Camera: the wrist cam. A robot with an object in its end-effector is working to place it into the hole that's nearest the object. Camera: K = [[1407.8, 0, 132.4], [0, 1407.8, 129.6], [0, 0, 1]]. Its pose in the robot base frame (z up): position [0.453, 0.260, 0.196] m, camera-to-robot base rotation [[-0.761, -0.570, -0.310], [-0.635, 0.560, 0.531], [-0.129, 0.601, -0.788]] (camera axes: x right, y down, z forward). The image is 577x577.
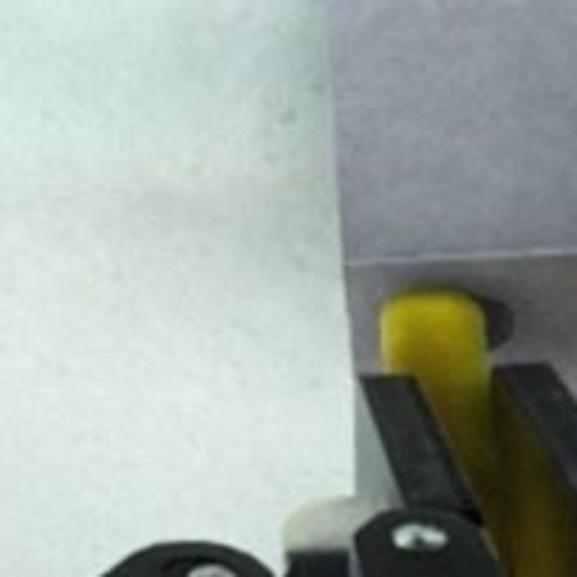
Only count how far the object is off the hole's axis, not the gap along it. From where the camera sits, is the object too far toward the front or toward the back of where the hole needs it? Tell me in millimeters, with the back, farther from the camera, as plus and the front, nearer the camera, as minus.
-8.2 mm

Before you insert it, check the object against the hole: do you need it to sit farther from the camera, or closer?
Farther
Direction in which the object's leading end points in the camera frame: [0.01, -0.88, 0.48]
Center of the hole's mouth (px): (449, 326)
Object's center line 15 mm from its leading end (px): (441, 415)
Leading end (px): (430, 299)

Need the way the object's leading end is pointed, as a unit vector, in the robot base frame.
[0.35, -0.24, -0.91]

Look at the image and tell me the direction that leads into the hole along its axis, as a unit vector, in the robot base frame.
[0.24, -0.16, -0.96]
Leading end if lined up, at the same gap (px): (449, 329)

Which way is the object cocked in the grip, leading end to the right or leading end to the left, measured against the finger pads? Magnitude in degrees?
Right, 2 degrees

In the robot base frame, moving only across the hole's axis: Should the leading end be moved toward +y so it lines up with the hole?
Yes

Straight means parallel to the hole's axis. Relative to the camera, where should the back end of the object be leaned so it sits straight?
Toward the camera

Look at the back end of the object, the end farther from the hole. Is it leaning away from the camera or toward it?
Away
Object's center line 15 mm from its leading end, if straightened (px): (440, 409)
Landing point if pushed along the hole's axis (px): (429, 296)

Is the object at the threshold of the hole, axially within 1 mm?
Yes
